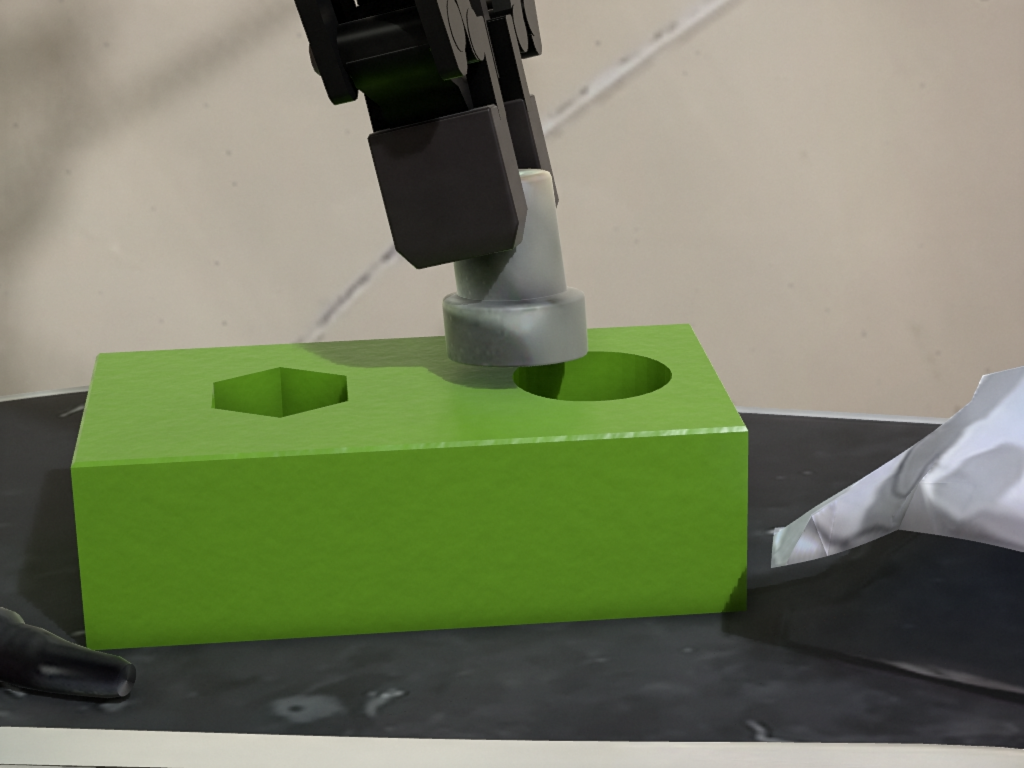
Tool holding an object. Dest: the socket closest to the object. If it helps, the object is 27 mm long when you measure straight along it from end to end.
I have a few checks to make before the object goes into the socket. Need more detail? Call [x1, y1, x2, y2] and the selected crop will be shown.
[290, 100, 740, 550]
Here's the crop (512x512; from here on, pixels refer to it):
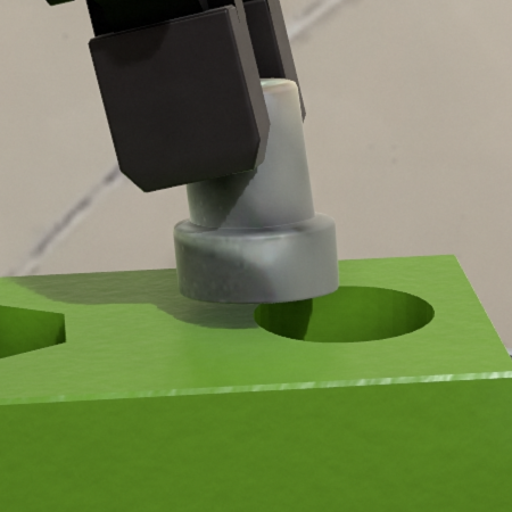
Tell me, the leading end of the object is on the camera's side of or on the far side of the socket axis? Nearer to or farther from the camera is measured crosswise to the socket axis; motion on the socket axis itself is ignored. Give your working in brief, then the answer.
Leading end at x=258, y=290, socket at x=343, y=313
Gap along the axis ≈ 2.8 mm
Pushed straight in, it lands at x=259, y=311
Its miss has a component of 3.1 px away from the camera
Scale that way ≈ 2.54 px/mm
Offset = 3.1 / 2.54 = 1.2 mm
Answer: Far side
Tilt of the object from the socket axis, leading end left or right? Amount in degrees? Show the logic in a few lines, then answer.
Leading end at x=258, y=290
10 mm back along its center line: x=255, y=213
If it were straight, that would be at x=257, y=215
The difference has a component of 1.3 px left
At about 7.9 px/mm, that's 1.3 / 7.9 = 0.2 mm
Its tail end leans asin(0.2 / 10) = 1° that way, so its leading end points right
Answer: Right, 1 degree
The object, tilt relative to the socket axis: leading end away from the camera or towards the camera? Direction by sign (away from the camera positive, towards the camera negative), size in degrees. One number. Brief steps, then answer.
If it were straight, the object would be seen about 72° from end-on
It's seen about 80° from end-on
Its tail end leans 80 - 72 = 8° away from the camera, so its leading end points towards the camera
Answer: -8
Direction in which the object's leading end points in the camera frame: [0.04, 0.98, 0.18]
